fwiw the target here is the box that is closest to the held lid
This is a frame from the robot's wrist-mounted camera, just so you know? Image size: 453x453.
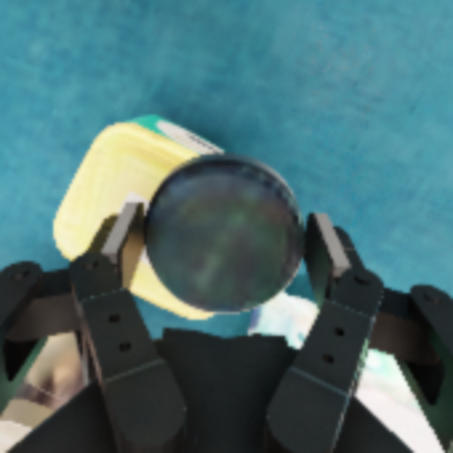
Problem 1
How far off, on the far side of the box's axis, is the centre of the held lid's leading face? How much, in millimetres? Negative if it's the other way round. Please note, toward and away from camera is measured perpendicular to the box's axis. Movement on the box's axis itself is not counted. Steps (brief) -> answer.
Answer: Leading end at [223, 227], box at [160, 236]
Gap along the axis ≈ 2.0 mm
Pushed straight on, it lands at [223, 225]
Its miss has a component of 22.2 px towards the camera
Scale that way ≈ 2.07 px/mm
Offset = 22.2 / 2.07 = 10.7 mm
Answer: -10.7
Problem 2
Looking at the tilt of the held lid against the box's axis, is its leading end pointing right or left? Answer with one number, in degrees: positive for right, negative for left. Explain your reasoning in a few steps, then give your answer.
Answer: Leading end at [223, 227]
10 mm back along its center line: [222, 239]
If it were straight, that would be at [222, 239]
The difference has a component of 0.2 px right
At about 2.47 px/mm, that's 0.2 / 2.47 = 0.1 mm
Its back end leans asin(0.1 / 10) = 1° that way, so its leading end points left
Answer: -1
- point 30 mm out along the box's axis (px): [146, 276]
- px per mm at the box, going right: 2.3
